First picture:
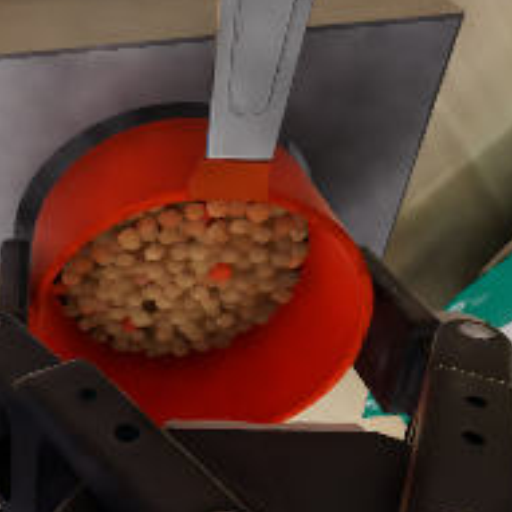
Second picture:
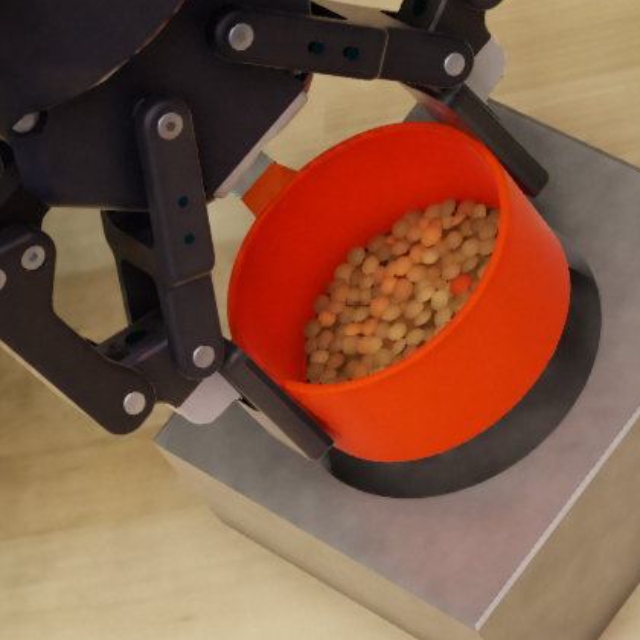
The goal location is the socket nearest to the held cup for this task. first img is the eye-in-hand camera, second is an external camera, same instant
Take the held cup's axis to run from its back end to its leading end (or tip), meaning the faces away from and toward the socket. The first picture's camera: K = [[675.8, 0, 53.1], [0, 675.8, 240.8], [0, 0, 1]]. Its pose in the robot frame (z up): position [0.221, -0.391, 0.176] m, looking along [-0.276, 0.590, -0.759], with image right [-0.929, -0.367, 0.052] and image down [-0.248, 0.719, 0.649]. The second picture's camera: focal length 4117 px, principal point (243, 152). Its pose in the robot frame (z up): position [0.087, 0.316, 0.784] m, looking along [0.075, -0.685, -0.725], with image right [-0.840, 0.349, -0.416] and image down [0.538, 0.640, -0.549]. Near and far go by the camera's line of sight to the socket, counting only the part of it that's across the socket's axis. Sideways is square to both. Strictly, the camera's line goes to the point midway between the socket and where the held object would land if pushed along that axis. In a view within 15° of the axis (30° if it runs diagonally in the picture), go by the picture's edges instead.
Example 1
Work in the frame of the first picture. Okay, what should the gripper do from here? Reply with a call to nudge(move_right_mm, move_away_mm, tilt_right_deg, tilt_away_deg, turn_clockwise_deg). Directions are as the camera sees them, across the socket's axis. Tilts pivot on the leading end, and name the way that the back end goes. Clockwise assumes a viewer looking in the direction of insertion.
nudge(-1.8, 0.7, 0, 7, 0)
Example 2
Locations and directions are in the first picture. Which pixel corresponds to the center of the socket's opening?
(163, 235)
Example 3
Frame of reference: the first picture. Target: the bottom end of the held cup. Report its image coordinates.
(173, 246)
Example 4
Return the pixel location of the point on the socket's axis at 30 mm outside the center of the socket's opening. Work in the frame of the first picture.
(186, 318)
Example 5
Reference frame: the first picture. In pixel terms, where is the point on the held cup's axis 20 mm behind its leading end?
(187, 296)
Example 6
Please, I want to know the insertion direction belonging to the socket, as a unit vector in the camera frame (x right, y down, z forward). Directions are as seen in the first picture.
[-0.05, -0.65, 0.76]
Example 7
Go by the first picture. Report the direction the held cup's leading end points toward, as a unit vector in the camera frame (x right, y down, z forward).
[-0.01, -0.57, 0.82]
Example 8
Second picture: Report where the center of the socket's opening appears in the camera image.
(443, 351)
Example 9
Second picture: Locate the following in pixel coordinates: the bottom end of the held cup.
(434, 330)
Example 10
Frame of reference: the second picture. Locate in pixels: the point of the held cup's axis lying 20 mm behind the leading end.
(392, 284)
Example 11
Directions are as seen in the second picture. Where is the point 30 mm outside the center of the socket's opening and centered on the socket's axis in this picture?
(393, 283)
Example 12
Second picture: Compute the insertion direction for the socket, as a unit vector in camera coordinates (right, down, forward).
[0.42, 0.55, 0.72]
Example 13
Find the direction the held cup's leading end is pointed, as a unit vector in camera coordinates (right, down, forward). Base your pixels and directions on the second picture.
[0.51, 0.56, 0.66]
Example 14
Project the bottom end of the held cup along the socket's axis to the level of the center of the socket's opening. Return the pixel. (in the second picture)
(444, 344)
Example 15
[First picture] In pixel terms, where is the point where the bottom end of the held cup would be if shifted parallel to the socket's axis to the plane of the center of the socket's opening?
(169, 231)
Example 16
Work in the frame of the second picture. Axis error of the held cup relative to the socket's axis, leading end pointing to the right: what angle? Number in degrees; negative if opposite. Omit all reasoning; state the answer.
4
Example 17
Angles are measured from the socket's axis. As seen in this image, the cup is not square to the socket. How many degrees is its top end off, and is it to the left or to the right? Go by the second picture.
4 degrees, to the left
